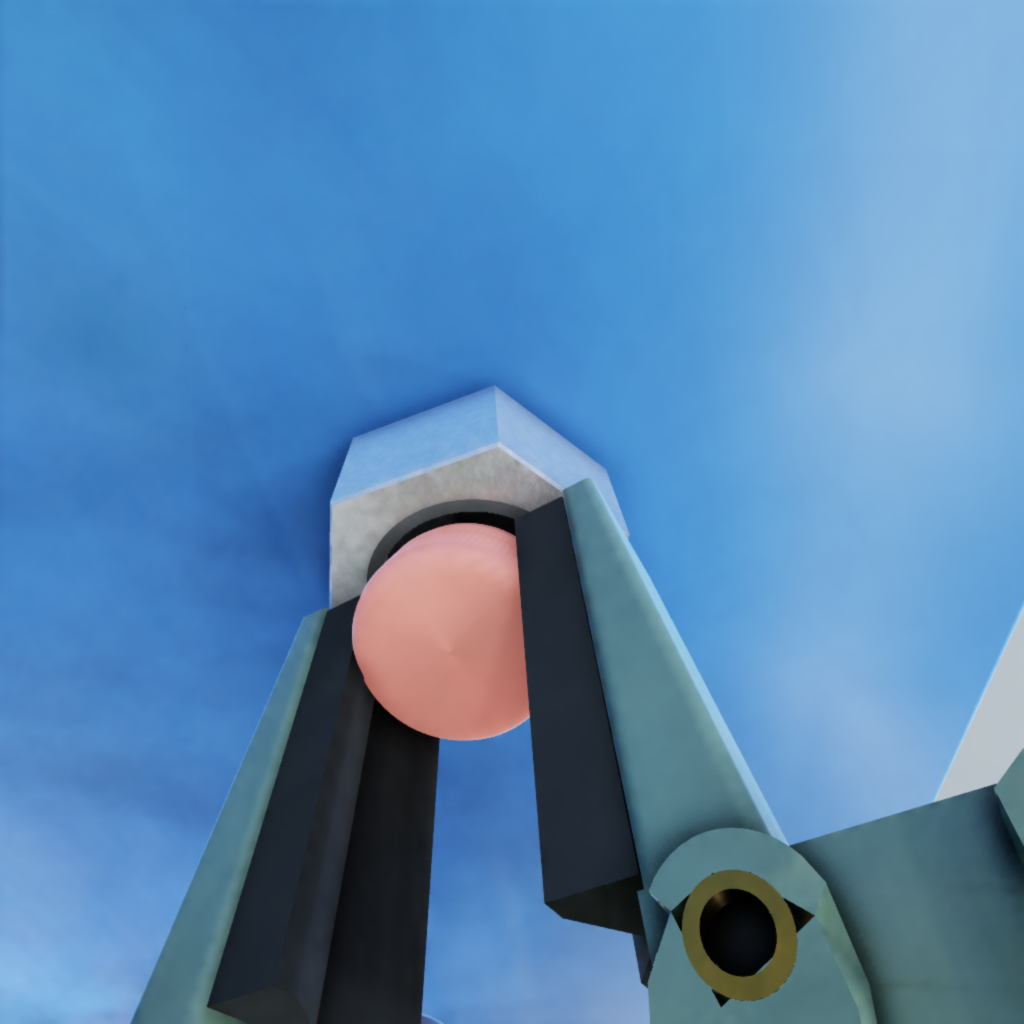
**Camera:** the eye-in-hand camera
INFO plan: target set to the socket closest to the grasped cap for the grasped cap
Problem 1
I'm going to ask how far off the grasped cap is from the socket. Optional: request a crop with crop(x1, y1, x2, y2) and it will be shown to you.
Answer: crop(320, 420, 640, 740)
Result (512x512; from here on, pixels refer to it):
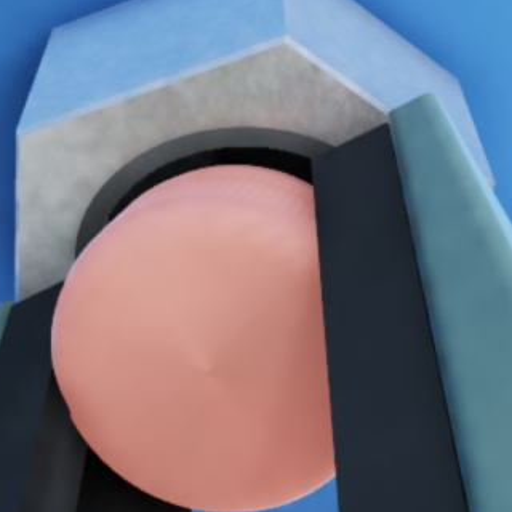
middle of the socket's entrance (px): (245, 267)
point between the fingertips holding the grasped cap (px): (249, 301)
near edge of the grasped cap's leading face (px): (255, 161)
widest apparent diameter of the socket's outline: 293 px
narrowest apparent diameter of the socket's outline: 222 px
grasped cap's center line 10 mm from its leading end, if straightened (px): (244, 380)
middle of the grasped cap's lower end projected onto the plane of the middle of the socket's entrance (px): (244, 252)

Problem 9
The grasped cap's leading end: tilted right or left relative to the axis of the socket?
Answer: right

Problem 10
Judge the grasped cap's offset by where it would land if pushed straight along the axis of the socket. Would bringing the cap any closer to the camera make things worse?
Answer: Yes

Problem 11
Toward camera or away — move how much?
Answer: 2.1 mm away from the camera.

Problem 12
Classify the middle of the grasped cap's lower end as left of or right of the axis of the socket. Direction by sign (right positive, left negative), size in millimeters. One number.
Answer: 0.0

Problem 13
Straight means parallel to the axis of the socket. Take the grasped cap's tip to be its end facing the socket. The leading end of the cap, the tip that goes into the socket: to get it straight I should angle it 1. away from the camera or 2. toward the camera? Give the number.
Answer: 2

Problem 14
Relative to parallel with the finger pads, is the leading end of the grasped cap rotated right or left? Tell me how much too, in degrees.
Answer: 1° left
